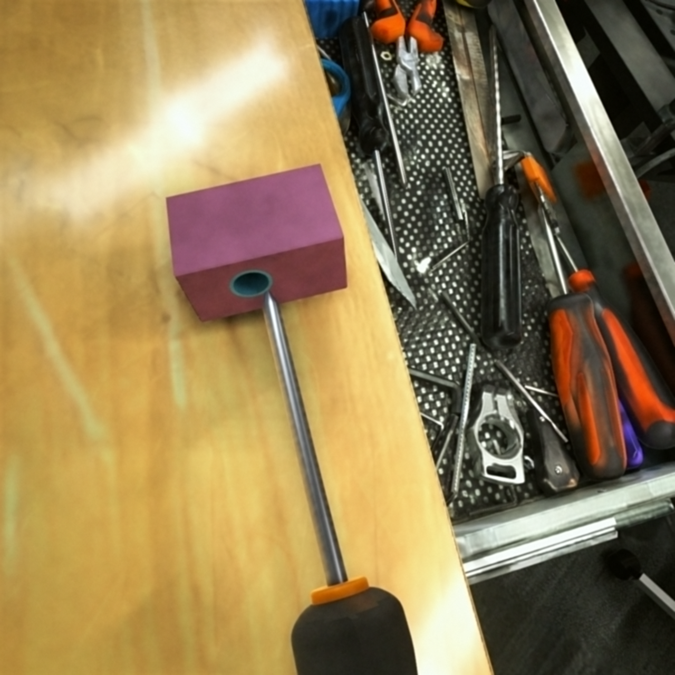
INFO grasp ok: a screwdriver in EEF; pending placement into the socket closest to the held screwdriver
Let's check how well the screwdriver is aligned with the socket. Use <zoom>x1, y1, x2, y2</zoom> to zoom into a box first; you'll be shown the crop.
<zoom>160, 240, 340, 420</zoom>
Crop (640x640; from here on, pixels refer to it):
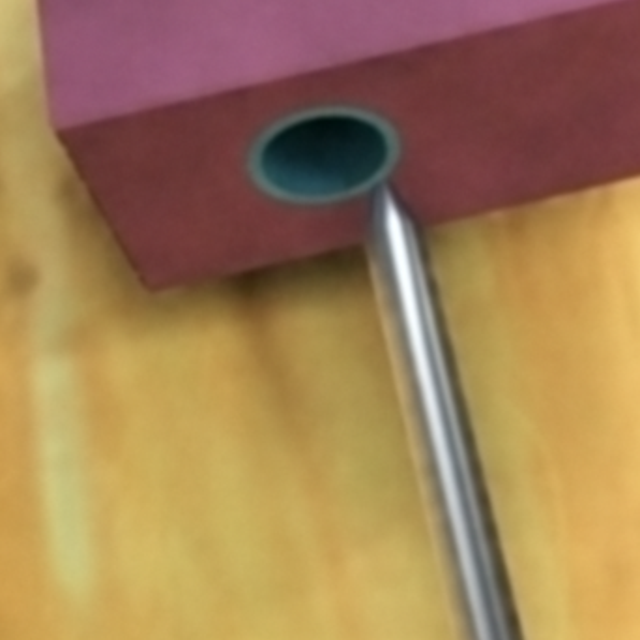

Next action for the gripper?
Tilt the screwdriver's back end 7° to the near side, pivoting on its leading end. Shift the screwdriver 3.7 mm left and 3.6 mm to the far side. Then push it straight in.

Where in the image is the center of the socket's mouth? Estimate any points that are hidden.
(324, 156)

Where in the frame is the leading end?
(382, 185)

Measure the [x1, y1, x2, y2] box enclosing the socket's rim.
[261, 115, 387, 195]

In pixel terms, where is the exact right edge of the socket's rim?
(388, 144)

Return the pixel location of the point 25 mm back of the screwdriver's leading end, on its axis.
(458, 508)

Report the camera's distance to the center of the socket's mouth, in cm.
13.6 cm

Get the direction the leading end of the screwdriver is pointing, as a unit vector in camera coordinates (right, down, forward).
[-0.26, -0.89, 0.37]

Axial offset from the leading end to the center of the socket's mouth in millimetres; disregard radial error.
6.2 mm

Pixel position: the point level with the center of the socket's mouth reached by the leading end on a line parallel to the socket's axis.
(367, 118)

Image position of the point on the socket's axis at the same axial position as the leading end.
(337, 223)

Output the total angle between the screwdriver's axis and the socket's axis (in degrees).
7°
